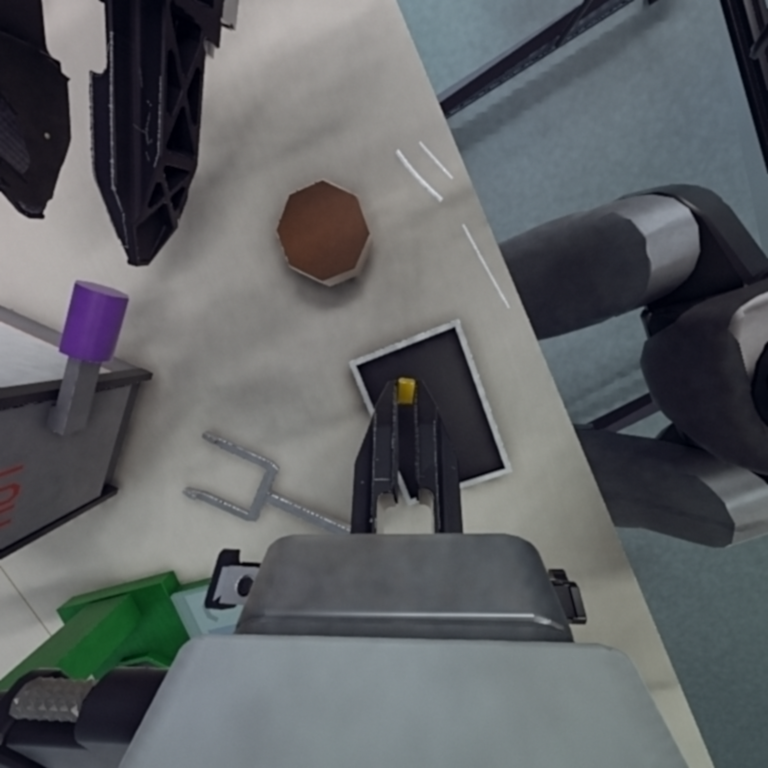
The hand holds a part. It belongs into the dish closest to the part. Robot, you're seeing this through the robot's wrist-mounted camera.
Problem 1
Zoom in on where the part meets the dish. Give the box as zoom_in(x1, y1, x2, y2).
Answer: zoom_in(140, 100, 600, 560)
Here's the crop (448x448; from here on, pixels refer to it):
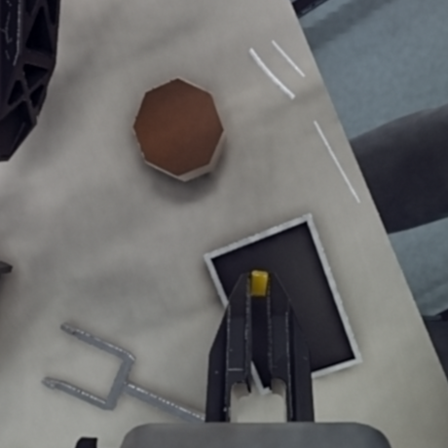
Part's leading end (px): (259, 281)
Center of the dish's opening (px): (284, 309)
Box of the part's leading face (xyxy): [249, 270, 268, 293]
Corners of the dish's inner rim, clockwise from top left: (209, 258), (307, 219), (356, 359), (263, 389)
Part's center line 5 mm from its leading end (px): (258, 284)
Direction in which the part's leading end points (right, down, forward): [0.08, -0.19, 0.98]
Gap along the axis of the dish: 20.6 mm
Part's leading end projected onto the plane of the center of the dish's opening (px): (258, 275)
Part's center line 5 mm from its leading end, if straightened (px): (259, 283)

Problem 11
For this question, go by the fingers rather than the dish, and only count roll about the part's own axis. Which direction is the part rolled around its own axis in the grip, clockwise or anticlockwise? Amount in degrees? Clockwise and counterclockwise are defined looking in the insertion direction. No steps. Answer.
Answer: 9° clockwise

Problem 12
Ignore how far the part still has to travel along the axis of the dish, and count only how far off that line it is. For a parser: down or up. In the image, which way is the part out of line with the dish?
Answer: up
